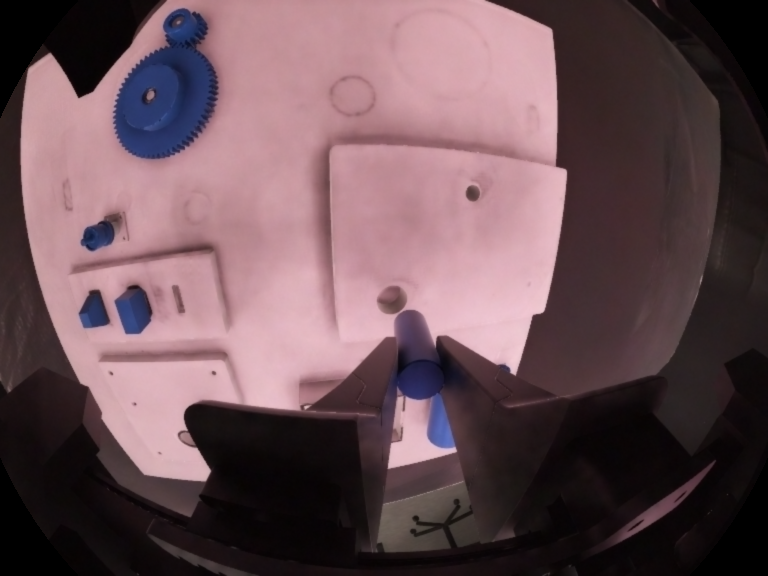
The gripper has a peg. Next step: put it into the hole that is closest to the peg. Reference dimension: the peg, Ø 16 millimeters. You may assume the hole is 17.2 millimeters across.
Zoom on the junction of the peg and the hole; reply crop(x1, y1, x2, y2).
crop(340, 270, 500, 430)
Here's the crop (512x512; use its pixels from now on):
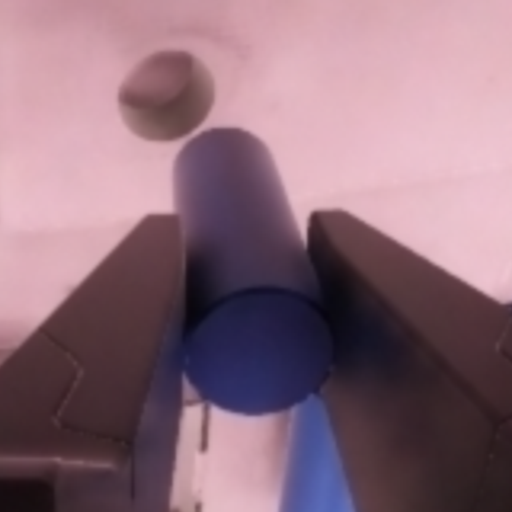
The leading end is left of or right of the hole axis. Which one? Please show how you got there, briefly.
Leading end at (224, 175), hole at (167, 97)
Gap along the axis ≈ 24.2 mm
Pushed straight in, it lands at (180, 107)
Its miss has a component of 13.1 px right
Scale that way ≈ 5.62 px/mm
Offset = 13.1 / 5.62 = 2.3 mm
Answer: right
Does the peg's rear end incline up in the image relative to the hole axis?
yes
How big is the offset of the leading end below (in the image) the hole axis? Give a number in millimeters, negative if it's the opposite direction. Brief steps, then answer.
Leading end at (224, 175), hole at (167, 97)
Gap along the axis ≈ 24.2 mm
Pushed straight in, it lands at (180, 107)
Its miss has a component of 12.1 px down in the image
Scale that way ≈ 5.23 px/mm
Offset = 12.1 / 5.23 = 2.3 mm
Answer: 2.3
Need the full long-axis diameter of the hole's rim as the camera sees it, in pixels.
100
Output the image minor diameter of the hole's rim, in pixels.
87
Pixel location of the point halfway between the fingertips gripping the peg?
(231, 252)
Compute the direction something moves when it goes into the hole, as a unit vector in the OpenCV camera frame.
[-0.24, -0.38, 0.90]
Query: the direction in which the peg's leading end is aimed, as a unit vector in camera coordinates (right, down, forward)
[0.01, -0.25, 0.97]
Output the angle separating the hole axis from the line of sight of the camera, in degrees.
29
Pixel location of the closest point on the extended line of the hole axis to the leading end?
(210, 164)
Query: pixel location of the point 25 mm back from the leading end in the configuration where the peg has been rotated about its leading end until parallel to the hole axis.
(284, 269)
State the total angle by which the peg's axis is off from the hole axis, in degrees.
17
